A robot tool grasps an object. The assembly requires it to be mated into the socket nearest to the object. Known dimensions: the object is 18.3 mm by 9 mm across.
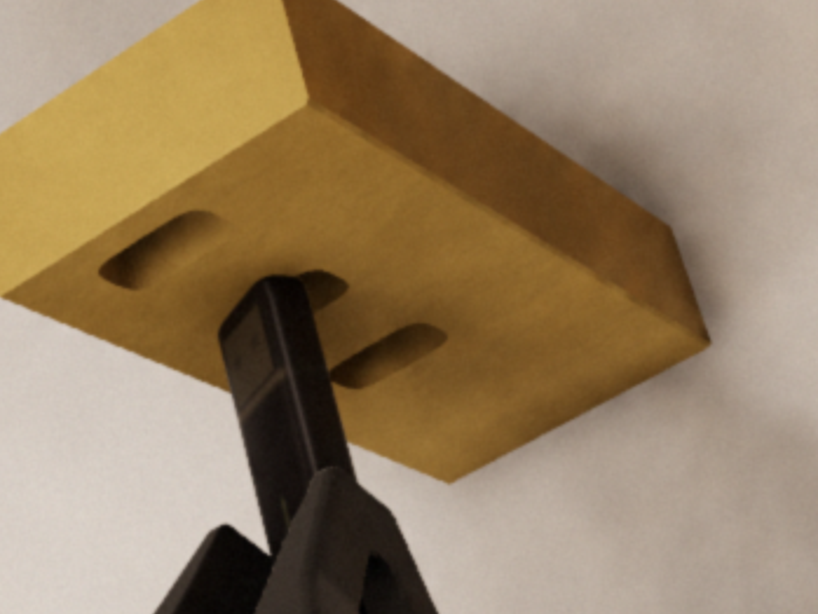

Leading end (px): (259, 303)
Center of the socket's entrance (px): (284, 307)
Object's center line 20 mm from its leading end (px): (287, 416)
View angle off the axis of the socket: 60°
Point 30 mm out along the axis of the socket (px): (327, 475)
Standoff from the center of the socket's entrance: 1 mm
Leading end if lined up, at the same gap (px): (286, 314)
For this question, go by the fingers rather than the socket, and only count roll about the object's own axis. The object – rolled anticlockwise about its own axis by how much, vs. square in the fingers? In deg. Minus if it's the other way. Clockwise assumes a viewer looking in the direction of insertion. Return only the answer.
+24
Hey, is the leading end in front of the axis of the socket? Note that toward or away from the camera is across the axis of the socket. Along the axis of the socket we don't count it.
Yes
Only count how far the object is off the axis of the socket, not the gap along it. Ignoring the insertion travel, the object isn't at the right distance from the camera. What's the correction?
Move it farther from the camera.
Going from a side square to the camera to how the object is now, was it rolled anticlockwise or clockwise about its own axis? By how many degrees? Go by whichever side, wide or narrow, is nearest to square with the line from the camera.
34° clockwise
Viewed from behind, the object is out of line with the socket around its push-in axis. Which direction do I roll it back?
Clockwise
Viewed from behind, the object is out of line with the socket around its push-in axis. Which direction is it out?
Counterclockwise
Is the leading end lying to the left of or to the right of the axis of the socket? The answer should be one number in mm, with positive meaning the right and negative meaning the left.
-4
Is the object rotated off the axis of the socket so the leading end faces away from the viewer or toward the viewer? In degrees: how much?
1° toward
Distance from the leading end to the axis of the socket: 6 mm
